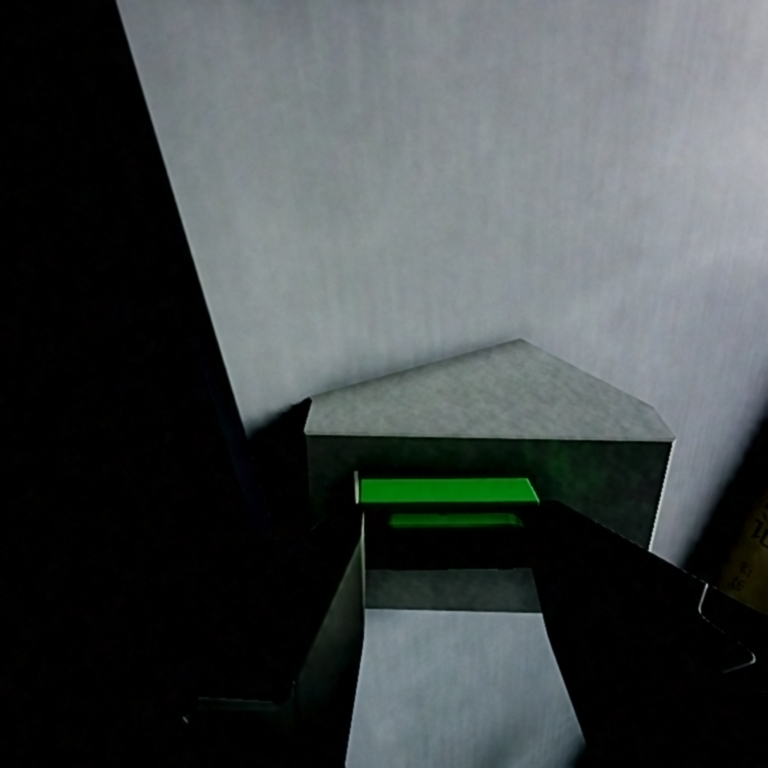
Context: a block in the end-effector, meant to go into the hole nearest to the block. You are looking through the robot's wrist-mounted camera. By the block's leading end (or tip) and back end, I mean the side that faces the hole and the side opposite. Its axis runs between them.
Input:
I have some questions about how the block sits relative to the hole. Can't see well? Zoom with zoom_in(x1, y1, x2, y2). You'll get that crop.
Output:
zoom_in(270, 340, 590, 660)
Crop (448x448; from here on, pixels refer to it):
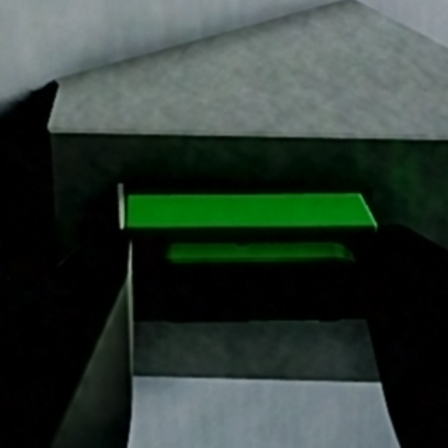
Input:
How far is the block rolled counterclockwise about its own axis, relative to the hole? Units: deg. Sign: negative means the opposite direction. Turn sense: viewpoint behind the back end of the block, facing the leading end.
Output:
1
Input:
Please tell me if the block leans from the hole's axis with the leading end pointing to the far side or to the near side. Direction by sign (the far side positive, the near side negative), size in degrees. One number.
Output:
6
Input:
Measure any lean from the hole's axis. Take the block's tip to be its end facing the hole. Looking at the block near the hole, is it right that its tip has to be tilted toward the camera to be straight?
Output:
Yes
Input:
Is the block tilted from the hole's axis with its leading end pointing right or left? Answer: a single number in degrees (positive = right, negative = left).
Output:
-3
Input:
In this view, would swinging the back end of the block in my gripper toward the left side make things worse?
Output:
No
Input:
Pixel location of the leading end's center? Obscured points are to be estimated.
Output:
[243, 238]
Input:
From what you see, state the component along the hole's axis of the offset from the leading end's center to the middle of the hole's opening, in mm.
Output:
7 mm
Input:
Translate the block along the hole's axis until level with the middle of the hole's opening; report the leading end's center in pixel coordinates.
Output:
[241, 207]
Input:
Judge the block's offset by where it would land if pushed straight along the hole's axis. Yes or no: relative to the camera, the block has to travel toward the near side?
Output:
No
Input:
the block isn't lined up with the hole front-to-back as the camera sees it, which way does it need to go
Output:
back, away from the camera
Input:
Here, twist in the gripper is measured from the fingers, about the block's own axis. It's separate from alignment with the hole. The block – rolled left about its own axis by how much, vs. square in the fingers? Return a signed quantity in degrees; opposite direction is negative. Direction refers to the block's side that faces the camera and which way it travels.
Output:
-1
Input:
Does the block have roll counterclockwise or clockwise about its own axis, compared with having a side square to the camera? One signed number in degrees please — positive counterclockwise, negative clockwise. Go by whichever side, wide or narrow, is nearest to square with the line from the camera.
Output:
-11
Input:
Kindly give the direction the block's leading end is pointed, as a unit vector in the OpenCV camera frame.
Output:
[-0.01, -0.33, 0.94]
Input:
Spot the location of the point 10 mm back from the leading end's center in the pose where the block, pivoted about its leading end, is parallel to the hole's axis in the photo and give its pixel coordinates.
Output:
[248, 290]
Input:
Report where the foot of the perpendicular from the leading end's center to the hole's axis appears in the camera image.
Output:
[246, 272]
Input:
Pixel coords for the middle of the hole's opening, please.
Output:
[243, 240]
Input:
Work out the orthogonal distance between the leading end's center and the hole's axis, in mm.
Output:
5 mm
